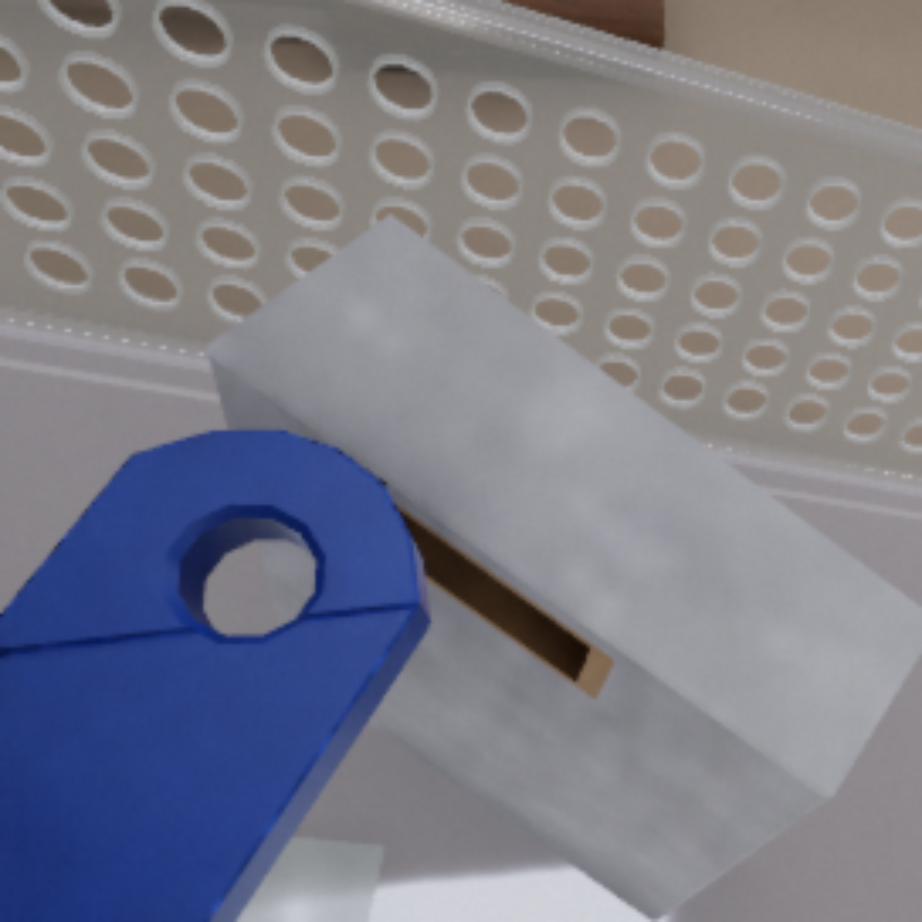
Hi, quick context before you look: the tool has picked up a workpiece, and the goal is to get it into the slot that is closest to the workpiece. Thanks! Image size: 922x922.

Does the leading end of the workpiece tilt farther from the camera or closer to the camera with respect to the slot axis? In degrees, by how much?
closer, 10°

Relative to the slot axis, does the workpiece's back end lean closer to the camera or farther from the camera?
farther

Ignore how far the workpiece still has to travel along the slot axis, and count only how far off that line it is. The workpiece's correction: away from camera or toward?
Away from the camera.

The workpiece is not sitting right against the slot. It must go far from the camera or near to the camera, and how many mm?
Far from the camera, by 11.4 mm.

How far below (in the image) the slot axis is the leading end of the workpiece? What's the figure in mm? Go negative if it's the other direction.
-14.1

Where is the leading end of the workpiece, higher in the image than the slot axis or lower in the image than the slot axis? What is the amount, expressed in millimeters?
higher, 14.1 mm

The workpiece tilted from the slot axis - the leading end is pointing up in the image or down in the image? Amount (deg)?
up, 9°

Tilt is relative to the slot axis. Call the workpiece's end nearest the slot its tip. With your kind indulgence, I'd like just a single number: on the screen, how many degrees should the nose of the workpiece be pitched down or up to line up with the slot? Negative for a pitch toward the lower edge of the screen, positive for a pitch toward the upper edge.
-9°

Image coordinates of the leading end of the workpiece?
(352, 467)

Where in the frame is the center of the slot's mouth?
(470, 584)

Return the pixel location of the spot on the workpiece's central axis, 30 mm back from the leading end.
(97, 785)

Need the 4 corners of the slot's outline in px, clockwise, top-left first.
(352, 476), (590, 647), (576, 682), (356, 525)

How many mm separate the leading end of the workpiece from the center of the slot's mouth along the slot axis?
3.4 mm

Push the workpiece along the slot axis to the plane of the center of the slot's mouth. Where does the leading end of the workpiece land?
(381, 441)
